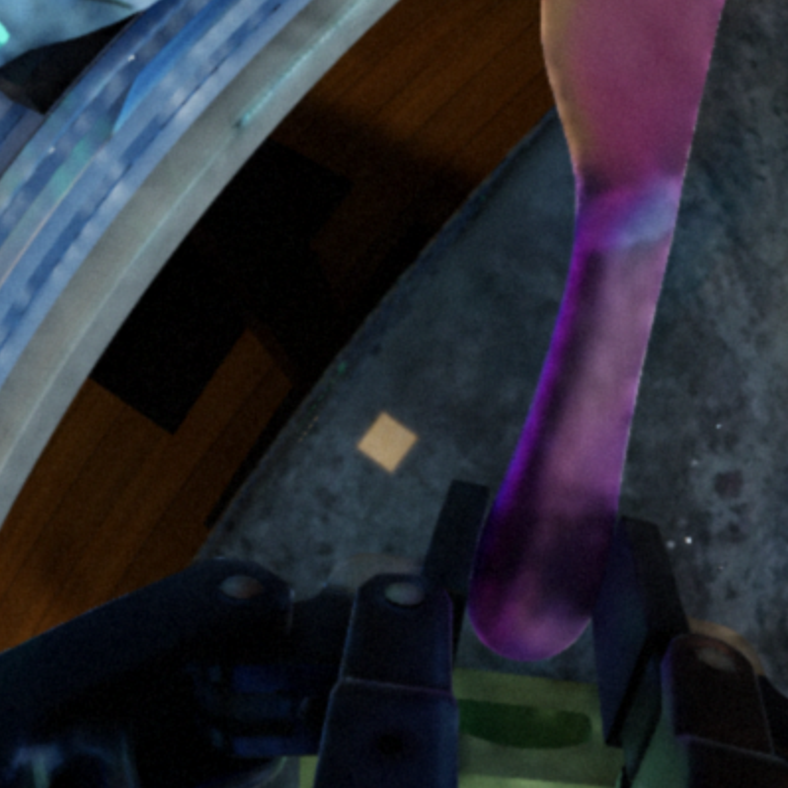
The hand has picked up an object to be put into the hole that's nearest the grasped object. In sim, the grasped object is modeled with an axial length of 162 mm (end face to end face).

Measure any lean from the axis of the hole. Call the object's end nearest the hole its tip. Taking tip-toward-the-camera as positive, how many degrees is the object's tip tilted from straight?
-10 degrees

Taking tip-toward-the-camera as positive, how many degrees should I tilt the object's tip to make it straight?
10 degrees

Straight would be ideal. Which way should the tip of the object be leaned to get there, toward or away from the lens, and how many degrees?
Toward the lens, 10°

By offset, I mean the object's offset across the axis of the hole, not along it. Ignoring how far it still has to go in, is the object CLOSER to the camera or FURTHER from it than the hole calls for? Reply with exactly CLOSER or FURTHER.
FURTHER

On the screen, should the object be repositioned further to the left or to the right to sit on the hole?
It should be repositioned further to the right.
